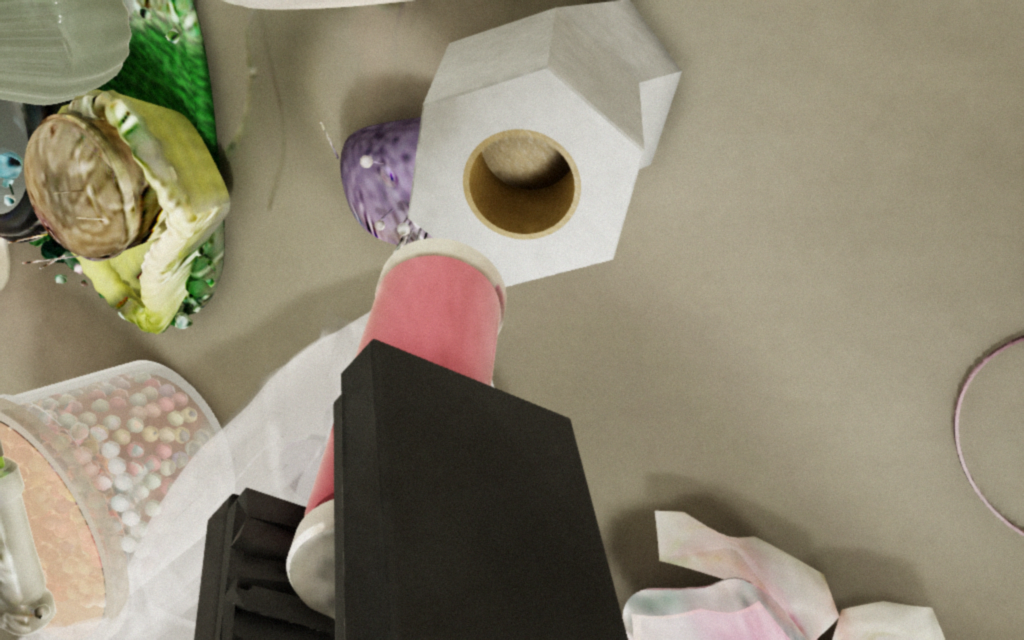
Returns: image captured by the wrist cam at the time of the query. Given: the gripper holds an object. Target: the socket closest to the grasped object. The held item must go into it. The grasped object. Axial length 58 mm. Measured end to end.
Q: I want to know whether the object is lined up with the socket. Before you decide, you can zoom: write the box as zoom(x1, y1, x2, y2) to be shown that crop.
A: zoom(270, 0, 680, 410)
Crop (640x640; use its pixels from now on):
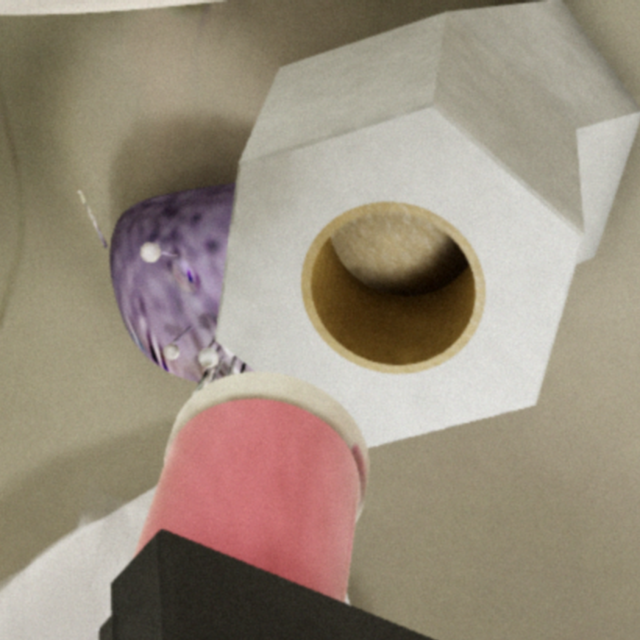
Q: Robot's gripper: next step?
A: Move the object 10.0 mm to the right and 5.6 mm away from the viewer. Then slide it straight in.
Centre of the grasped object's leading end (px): (270, 456)
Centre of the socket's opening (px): (393, 291)
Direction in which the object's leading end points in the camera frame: [0.07, -0.59, 0.80]
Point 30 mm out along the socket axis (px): (374, 403)
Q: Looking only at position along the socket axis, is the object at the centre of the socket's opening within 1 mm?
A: No
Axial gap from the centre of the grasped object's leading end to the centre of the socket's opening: 54.3 mm
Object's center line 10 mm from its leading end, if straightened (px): (256, 511)
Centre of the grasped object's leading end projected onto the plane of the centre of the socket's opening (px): (328, 238)
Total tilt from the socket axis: 2 degrees
